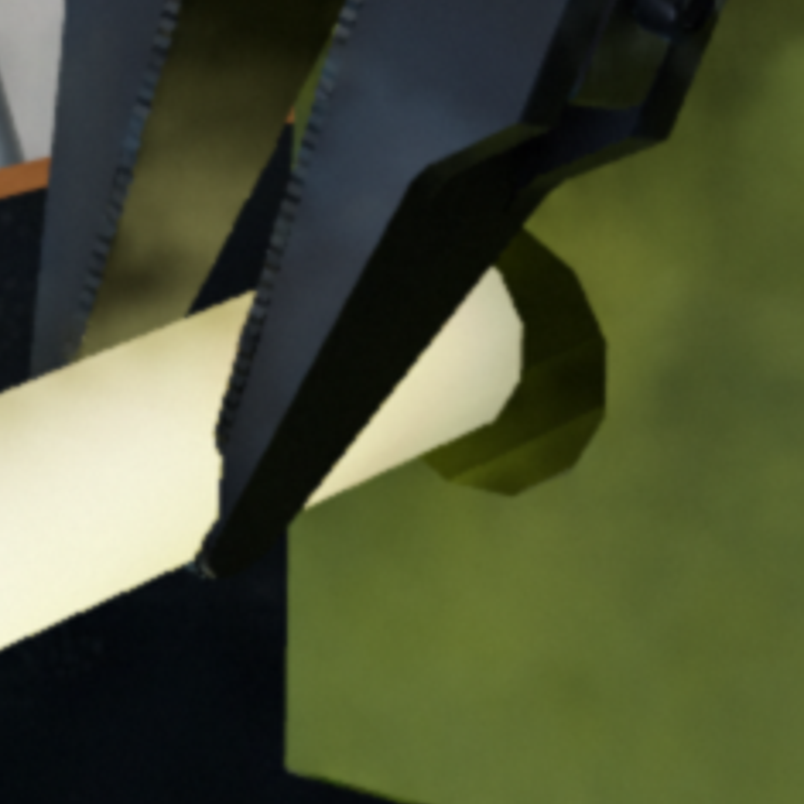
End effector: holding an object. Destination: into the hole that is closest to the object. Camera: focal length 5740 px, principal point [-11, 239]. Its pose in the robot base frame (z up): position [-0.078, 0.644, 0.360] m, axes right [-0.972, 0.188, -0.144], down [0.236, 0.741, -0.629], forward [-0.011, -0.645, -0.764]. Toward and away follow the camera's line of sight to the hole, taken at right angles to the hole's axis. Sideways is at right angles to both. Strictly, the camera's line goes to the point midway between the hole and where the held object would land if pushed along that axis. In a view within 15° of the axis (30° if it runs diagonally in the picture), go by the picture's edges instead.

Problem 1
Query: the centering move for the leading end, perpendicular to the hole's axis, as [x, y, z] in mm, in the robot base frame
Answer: [1.0, 1.5, -2.8]
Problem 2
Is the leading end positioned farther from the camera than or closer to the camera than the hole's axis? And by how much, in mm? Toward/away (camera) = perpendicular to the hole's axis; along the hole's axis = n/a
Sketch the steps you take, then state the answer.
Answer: Leading end at [431, 332], hole at [482, 353]
Gap along the axis ≈ 6.8 mm
Pushed straight in, it lands at [487, 306]
Its miss has a component of 24.7 px closer to the camera
Scale that way ≈ 12.34 px/mm
Offset = 24.7 / 12.34 = 2.0 mm
Final answer: Closer, 2.0 mm
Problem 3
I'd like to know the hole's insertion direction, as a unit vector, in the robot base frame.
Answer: [-0.65, -0.55, -0.52]
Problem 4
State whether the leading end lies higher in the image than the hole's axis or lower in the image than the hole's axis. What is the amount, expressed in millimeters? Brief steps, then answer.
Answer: Leading end at [431, 332], hole at [482, 353]
Gap along the axis ≈ 6.8 mm
Pushed straight in, it lands at [487, 306]
Its miss has a component of 40.1 px up in the image
Scale that way ≈ 15.26 px/mm
Offset = 40.1 / 15.26 = 2.6 mm
Final answer: Higher, 2.6 mm
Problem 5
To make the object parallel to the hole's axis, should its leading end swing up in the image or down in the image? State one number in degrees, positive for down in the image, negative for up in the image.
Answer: -1
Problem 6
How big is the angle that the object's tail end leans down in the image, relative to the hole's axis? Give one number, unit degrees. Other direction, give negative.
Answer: -1
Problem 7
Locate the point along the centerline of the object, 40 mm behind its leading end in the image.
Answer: [65, 491]
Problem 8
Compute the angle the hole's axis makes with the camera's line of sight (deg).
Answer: 36 degrees
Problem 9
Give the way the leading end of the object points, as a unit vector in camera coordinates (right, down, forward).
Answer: [0.60, -0.22, 0.77]
